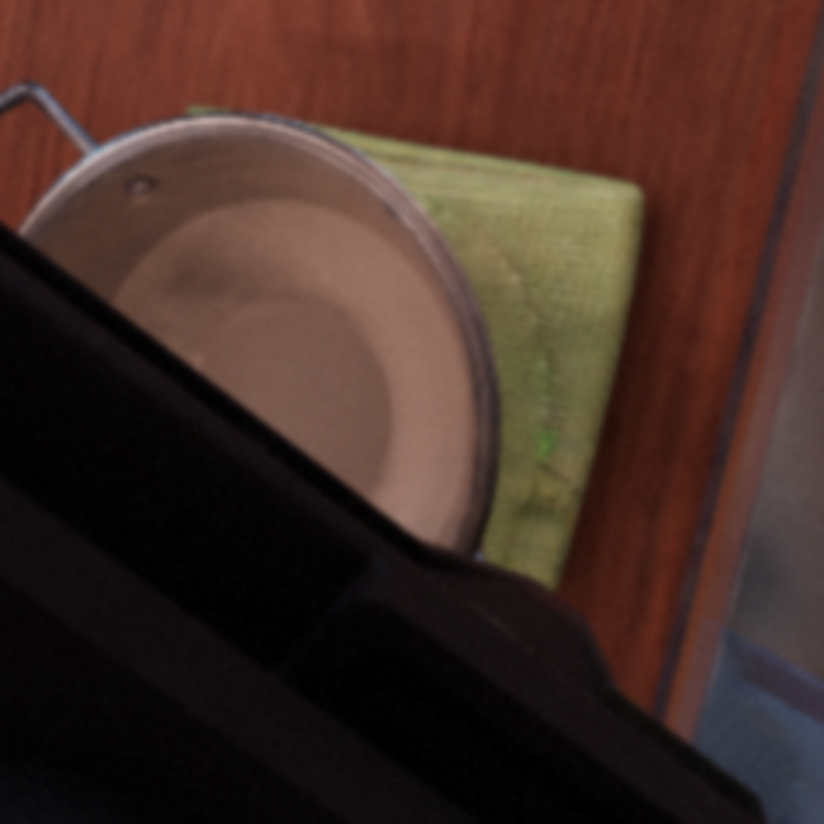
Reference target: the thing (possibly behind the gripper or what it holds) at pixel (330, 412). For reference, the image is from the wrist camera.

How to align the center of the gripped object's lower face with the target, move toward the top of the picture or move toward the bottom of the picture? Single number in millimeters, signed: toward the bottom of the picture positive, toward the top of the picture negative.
+0.6

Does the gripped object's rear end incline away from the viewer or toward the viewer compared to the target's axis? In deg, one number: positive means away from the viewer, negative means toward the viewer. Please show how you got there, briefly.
Leading end at [290, 413]
10 mm back along its center line: [264, 416]
If it were straight, that would be at [264, 415]
The difference has a component of 0.6 px toward the viewer
At about 4.97 px/mm, that's 0.6 / 4.97 = 0.1 mm
Its rear end leans asin(0.1 / 10) = 1° that way, so its leading end points away from the viewer
=> -1

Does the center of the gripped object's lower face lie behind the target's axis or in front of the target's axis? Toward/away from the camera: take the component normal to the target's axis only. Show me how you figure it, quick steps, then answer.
Leading end at [290, 413], target at [330, 412]
Gap along the axis ≈ 30.0 mm
Pushed straight on, it lands at [360, 407]
Its miss has a component of 29.8 px toward the viewer
Scale that way ≈ 4.4 px/mm
Offset = 29.8 / 4.4 = 6.8 mm
=> In front

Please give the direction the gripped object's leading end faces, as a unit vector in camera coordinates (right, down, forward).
[0.42, -0.09, 0.90]

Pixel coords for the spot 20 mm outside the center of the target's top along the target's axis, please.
[284, 416]

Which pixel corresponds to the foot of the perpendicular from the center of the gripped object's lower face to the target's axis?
[259, 419]
